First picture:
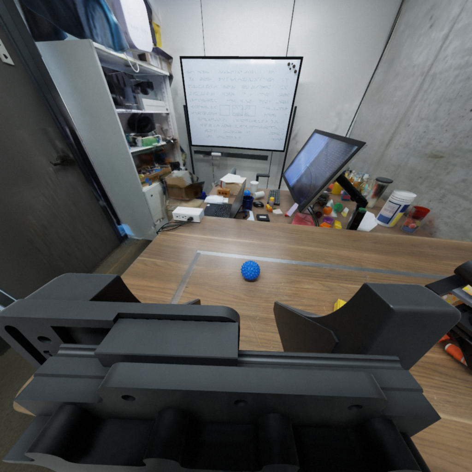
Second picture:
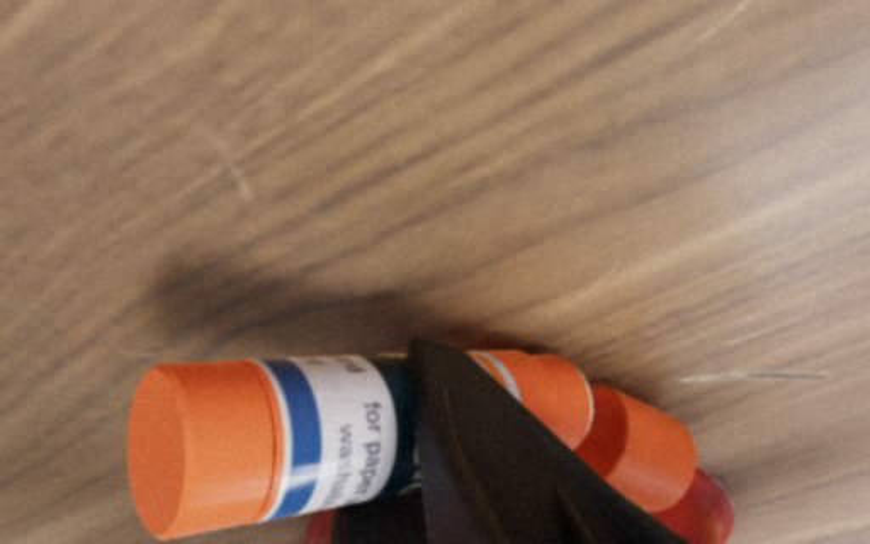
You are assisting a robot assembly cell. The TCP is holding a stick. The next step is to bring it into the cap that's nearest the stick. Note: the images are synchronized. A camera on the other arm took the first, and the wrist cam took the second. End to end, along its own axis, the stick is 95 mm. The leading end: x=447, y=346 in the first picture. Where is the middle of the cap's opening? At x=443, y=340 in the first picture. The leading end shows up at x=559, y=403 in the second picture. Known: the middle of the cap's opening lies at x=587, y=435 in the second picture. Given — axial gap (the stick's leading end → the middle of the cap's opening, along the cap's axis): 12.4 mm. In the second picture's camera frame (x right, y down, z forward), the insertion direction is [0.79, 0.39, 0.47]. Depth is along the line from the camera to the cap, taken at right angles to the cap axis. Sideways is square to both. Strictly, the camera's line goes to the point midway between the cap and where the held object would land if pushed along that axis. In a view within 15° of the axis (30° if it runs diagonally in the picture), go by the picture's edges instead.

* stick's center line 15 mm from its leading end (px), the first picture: x=457, y=352
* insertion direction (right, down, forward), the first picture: [-0.15, -0.61, 0.77]
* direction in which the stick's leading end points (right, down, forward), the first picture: [-0.20, -0.26, 0.94]
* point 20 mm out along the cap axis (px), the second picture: x=527, y=411
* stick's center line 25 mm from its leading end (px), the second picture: x=485, y=411
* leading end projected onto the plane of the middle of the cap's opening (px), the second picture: x=595, y=418
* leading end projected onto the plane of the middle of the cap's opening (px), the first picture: x=441, y=340
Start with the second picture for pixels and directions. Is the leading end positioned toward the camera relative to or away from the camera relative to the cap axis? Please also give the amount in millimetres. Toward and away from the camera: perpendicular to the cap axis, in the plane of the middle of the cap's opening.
1 mm toward
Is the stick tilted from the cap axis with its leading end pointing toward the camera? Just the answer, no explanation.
no
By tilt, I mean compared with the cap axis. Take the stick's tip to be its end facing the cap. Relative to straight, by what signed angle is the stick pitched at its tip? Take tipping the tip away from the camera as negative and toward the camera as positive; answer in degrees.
-13.0°
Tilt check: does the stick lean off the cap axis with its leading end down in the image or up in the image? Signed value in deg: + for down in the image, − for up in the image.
-18.6
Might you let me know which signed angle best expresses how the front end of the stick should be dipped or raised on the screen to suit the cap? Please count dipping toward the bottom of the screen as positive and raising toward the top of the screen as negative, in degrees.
+18.6°
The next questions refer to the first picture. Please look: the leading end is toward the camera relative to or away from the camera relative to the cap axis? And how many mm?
1 mm toward
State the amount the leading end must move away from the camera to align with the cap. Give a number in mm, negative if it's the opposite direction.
1
